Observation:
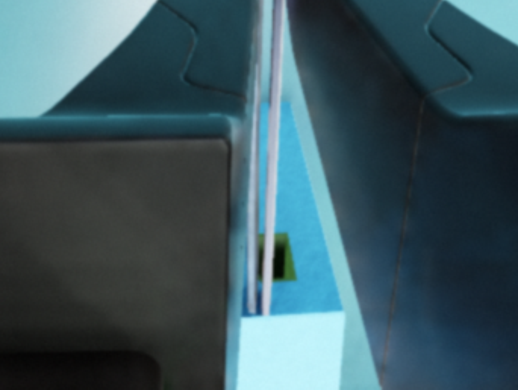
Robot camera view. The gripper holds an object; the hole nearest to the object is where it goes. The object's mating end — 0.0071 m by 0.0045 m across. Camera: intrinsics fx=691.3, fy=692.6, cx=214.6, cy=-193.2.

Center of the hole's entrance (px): (272, 256)
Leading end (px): (259, 300)
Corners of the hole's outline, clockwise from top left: (252, 237), (285, 235), (294, 277), (258, 279)
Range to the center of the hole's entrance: 16.7 cm
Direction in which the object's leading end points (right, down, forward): [-0.01, 0.94, 0.33]

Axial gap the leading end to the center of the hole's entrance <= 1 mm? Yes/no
Yes
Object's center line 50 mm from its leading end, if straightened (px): (267, 72)
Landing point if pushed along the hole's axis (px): (259, 302)

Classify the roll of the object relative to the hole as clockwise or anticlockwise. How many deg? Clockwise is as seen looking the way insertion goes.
Clockwise, 13°

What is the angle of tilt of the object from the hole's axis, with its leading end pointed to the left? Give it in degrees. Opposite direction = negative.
0

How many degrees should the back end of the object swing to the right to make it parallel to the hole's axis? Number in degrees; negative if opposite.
0

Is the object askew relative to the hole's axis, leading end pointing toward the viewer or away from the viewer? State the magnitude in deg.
Away, 4°

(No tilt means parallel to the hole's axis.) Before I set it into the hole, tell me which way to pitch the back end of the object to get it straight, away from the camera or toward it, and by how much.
Away from the camera by 4°

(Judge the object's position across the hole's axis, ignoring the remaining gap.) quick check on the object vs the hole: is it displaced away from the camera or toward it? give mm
toward the camera, 10.0 mm

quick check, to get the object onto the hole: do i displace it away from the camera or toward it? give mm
away from the camera, 10.0 mm
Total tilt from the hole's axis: 4°
